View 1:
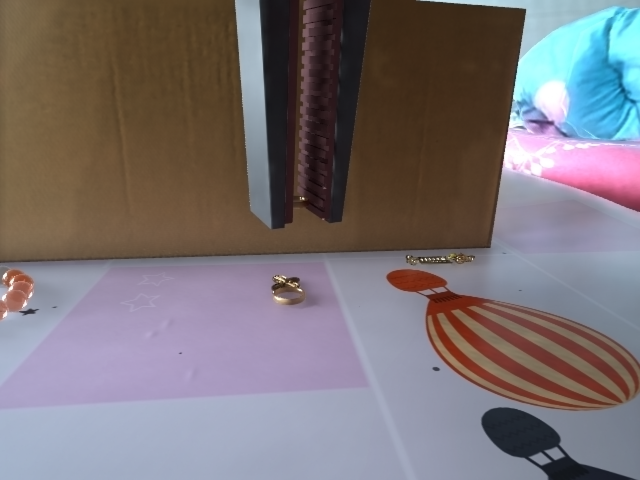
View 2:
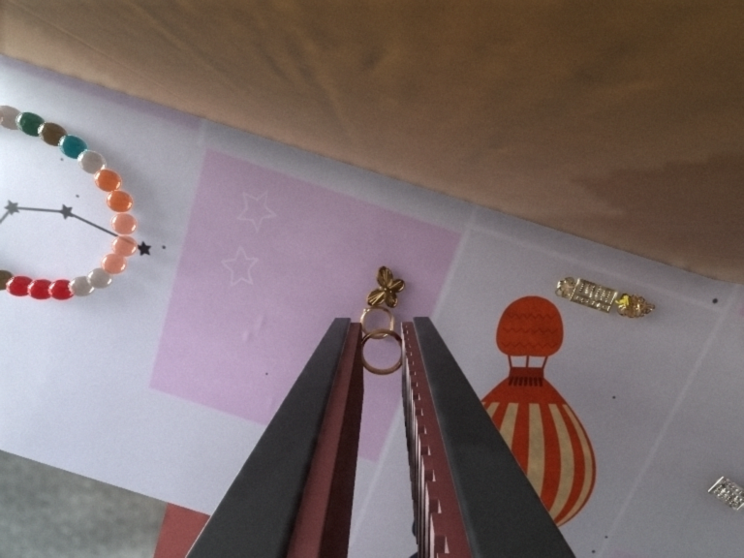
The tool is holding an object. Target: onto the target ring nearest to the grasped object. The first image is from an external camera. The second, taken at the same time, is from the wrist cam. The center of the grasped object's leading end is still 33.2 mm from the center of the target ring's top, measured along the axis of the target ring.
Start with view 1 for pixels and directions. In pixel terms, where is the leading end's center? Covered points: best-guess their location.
[292, 205]
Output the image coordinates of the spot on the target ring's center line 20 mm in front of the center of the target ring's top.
[288, 242]
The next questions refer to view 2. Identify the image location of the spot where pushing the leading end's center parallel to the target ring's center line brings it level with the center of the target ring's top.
[383, 317]
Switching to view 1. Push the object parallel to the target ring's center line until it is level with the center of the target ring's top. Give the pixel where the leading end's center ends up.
[292, 289]
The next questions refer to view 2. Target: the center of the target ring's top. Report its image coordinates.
[376, 322]
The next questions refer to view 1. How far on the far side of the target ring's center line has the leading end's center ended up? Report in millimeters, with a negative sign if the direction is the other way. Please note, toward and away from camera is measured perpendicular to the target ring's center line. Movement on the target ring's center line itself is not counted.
3
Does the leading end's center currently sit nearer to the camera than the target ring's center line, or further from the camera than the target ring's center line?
further
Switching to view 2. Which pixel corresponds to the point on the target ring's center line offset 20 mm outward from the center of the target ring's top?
[374, 340]
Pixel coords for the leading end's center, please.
[383, 349]
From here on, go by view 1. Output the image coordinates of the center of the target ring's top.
[288, 292]
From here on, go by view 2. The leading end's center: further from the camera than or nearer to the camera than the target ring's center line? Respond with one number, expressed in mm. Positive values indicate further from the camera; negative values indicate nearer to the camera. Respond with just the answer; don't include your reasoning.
-2
